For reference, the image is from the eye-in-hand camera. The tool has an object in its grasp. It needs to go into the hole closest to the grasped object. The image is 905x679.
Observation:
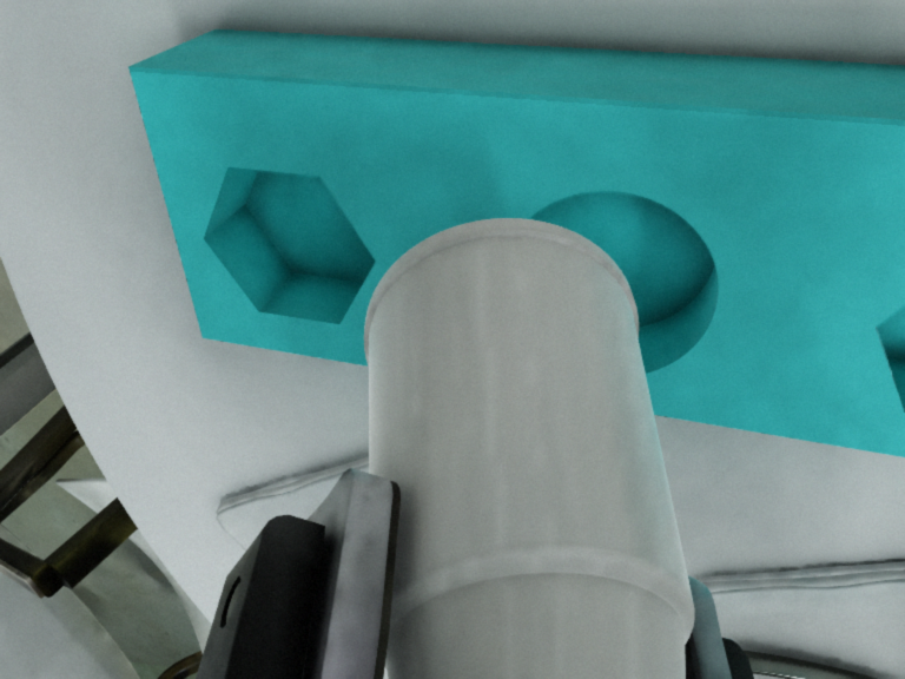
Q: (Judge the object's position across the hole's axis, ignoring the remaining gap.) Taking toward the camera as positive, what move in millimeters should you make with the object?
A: -10.8 mm
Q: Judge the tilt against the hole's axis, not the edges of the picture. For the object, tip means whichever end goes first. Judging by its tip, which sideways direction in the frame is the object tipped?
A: Left
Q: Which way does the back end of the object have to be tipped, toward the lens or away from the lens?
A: Toward the lens
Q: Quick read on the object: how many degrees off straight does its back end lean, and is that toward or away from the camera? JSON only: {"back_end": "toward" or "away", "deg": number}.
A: {"back_end": "away", "deg": 2}
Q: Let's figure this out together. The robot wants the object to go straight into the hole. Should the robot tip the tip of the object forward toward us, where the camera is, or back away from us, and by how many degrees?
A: Back away from us, 2 degrees.
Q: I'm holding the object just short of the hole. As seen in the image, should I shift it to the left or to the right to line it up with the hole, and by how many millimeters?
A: To the right, 16.4 mm
